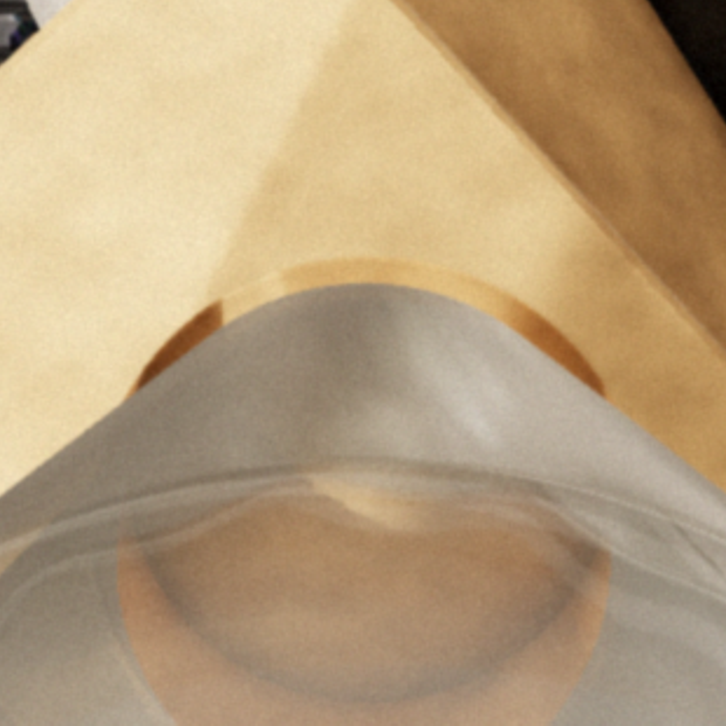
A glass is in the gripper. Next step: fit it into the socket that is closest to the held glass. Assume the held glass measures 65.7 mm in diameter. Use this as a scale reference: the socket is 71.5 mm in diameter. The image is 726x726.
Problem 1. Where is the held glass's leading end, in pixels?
(364, 548)

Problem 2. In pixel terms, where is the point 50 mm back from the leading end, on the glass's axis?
(364, 661)

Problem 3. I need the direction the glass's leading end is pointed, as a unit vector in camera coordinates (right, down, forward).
[-0.02, 0.13, 0.99]

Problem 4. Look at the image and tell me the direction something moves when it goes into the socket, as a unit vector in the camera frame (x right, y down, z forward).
[-0.01, -0.06, 1.00]

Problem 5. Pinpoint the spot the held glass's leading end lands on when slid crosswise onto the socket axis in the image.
(367, 548)

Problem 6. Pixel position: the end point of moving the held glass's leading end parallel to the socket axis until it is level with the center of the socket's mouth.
(365, 529)

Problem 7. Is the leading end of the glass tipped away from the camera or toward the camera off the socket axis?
Away

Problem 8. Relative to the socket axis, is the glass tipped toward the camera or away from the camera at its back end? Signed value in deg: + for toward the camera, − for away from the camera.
10.9
